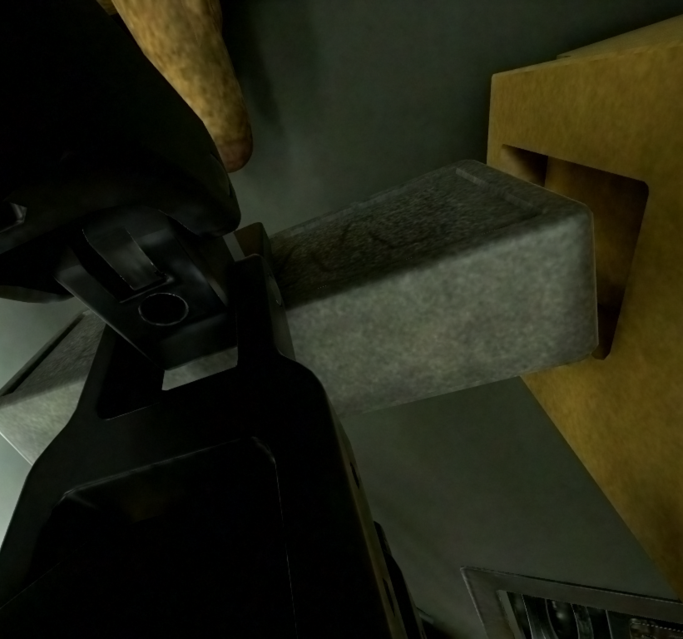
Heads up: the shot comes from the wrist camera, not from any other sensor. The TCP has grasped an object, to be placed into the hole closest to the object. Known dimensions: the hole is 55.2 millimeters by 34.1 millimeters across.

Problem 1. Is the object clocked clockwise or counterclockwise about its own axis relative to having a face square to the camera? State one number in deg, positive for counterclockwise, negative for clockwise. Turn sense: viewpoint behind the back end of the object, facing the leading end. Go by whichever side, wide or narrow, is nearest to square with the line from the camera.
-27
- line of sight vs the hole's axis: 66 deg
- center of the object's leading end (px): (526, 238)

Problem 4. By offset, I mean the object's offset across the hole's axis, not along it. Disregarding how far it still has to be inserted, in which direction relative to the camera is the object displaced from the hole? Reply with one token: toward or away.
toward

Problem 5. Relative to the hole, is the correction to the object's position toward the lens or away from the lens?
Away from the lens
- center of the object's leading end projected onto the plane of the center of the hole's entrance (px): (557, 234)
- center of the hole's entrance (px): (543, 235)
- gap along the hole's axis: 5.8 mm
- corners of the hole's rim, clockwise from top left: (501, 143), (653, 176), (605, 370), (492, 263)

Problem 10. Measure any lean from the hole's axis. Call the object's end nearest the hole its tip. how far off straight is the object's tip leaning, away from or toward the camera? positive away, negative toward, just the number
-2°
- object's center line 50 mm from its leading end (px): (304, 311)

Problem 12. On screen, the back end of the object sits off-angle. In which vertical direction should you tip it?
Up

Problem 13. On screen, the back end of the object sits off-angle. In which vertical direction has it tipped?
Down

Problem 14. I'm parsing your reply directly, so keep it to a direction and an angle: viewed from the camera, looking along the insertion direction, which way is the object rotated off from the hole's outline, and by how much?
clockwise 2°

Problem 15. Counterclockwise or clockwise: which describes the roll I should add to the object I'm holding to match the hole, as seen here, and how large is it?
Counterclockwise, 2°.
